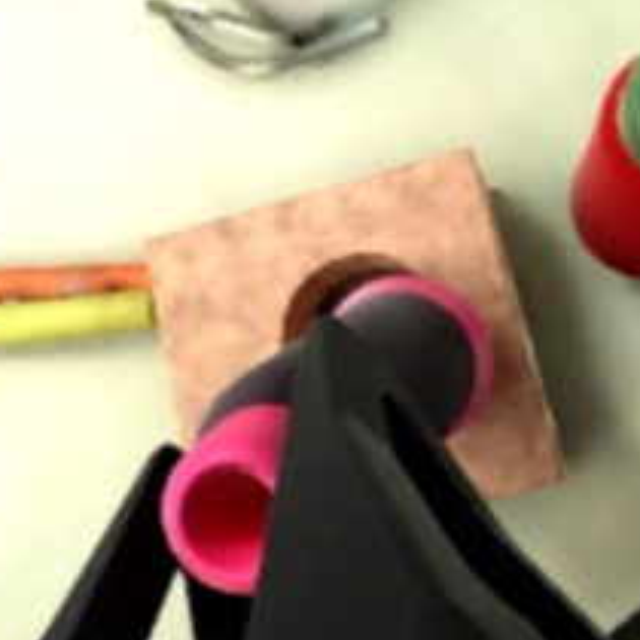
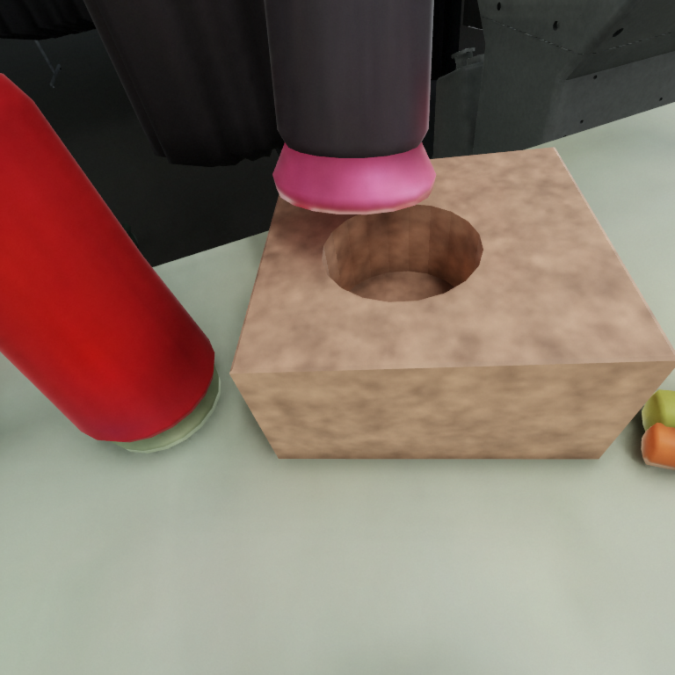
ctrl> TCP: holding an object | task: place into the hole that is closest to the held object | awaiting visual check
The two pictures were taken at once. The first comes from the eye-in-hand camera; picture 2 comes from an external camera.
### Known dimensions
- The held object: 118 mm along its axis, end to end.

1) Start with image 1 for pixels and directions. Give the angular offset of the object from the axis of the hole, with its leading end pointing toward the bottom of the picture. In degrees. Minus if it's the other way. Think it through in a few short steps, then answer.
Leading end at x=407, y=359
50 mm back along its center line: x=351, y=406
If it were straight, that would be at x=364, y=347
The difference has a component of 59.4 px toward the bottom of the picture
At about 5.52 px/mm, that's 59.4 / 5.52 = 10.8 mm
Its rear end leans asin(10.8 / 50) = 12° that way, so its leading end points toward the top of the picture
Answer: -12

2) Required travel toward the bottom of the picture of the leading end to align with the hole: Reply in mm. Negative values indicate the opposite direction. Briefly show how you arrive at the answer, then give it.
Leading end at x=407, y=359, hole at x=362, y=333
Gap along the axis ≈ 13.1 mm
Pushed straight in, it lands at x=416, y=362
Its miss has a component of 28.6 px toward the bottom of the picture
Scale that way ≈ 4.11 px/mm
Offset = 28.6 / 4.11 = 7.0 mm
Answer: -7.0

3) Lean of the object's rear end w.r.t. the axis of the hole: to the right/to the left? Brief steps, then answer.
Leading end at x=407, y=359
50 mm back along its center line: x=351, y=406
If it were straight, that would be at x=364, y=347
The difference has a component of 13.3 px to the left
At about 5.3 px/mm, that's 13.3 / 5.3 = 2.5 mm
Its rear end leans asin(2.5 / 50) = 3° that way, so its leading end points to the right
Answer: left
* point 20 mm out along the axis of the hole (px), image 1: x=345, y=327
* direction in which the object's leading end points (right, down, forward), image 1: [0.17, 0.02, 0.99]
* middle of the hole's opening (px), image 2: x=399, y=247
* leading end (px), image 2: x=354, y=185
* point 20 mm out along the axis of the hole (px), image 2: x=398, y=176
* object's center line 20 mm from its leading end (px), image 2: x=354, y=97
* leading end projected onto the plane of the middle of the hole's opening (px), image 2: x=358, y=227

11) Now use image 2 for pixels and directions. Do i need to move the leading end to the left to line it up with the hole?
no

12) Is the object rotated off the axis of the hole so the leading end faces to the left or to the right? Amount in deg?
6° left
